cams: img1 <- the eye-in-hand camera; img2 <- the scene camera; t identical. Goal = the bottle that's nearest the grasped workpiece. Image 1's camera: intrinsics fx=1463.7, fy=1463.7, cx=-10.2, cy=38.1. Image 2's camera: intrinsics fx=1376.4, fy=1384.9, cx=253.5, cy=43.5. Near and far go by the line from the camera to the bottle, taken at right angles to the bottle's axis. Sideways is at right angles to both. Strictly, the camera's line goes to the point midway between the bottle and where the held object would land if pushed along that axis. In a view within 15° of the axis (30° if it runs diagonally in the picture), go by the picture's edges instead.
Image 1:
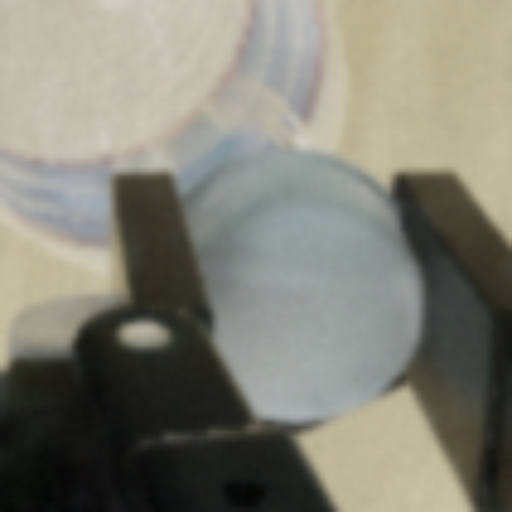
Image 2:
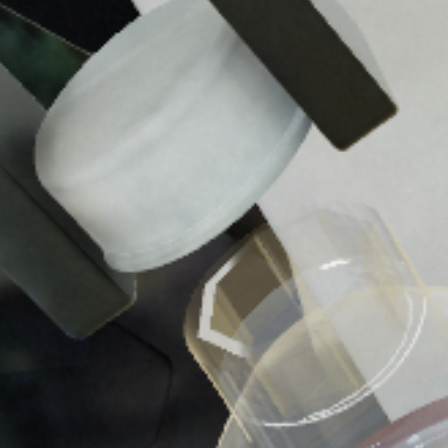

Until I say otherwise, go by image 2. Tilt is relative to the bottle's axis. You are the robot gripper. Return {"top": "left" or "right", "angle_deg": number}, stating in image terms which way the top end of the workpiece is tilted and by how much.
{"top": "left", "angle_deg": 10}
